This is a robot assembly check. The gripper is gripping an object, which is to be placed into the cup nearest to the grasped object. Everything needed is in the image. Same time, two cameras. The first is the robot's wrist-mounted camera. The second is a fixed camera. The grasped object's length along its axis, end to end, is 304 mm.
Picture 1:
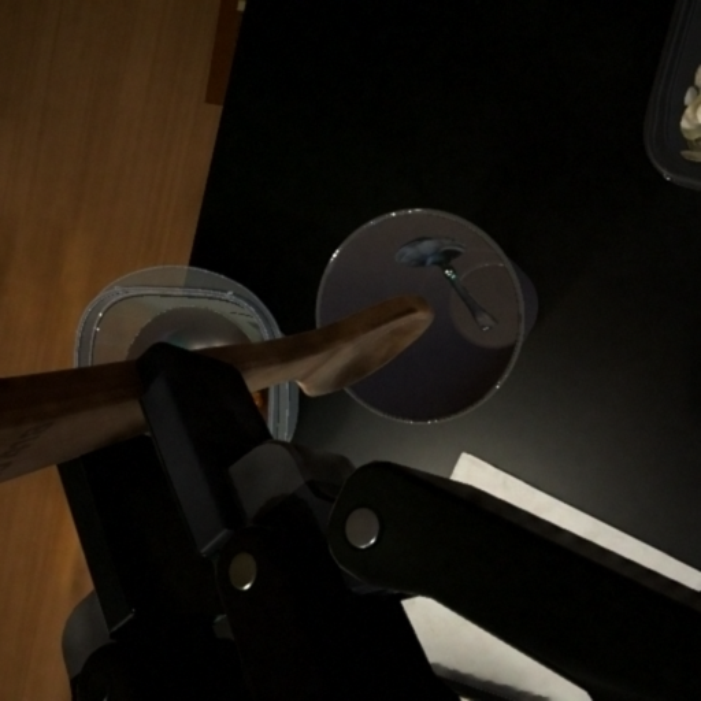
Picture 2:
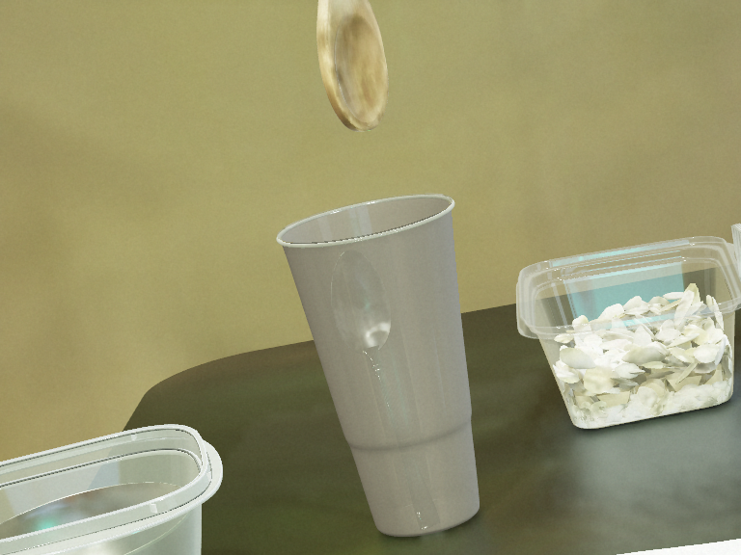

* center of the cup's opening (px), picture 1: (413, 317)
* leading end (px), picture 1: (400, 341)
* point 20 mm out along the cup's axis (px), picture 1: (399, 319)
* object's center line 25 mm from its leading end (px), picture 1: (382, 345)
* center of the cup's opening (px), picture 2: (364, 217)
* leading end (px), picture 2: (365, 130)
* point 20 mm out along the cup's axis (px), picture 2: (357, 182)
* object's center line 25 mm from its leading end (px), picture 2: (358, 84)
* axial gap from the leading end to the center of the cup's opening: 47 mm
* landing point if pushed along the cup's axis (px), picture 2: (383, 215)
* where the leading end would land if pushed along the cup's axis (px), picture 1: (433, 333)

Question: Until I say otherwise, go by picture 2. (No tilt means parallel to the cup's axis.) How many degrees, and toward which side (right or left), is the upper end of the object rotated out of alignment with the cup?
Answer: 3.4° to the right

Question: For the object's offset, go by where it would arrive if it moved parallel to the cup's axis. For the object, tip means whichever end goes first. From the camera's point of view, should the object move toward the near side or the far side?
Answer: Toward the far side.

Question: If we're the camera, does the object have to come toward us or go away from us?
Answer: away from us

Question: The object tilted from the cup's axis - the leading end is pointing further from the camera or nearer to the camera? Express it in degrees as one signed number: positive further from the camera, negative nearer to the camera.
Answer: -1.3

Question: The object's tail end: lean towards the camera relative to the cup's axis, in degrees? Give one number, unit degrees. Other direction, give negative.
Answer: -1.3
